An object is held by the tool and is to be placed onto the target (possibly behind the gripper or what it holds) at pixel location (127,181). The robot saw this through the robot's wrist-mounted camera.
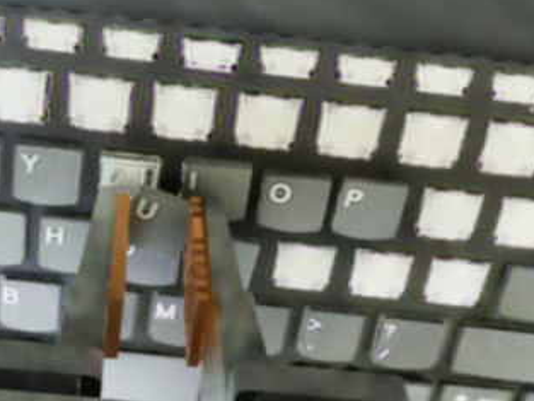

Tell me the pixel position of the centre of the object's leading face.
(158, 221)
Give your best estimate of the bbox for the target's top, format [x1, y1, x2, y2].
[95, 152, 160, 208]
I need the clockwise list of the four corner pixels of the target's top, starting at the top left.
(100, 152), (160, 158), (154, 208), (95, 202)
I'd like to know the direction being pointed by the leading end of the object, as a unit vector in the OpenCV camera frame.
[0.00, -0.41, 0.91]
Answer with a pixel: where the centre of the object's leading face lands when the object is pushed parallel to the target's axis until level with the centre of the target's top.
(158, 202)
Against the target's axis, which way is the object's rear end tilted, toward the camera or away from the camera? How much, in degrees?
0°
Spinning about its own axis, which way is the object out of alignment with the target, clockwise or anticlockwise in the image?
It's out clockwise.
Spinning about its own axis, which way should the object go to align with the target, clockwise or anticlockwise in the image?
It should go anticlockwise.
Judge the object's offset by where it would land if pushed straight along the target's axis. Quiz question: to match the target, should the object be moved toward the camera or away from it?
Toward it
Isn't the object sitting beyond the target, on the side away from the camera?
Yes
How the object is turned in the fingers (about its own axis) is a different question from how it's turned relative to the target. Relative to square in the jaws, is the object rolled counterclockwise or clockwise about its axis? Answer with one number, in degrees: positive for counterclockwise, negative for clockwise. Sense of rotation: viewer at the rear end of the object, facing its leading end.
-18
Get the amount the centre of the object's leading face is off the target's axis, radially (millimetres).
9.3 mm
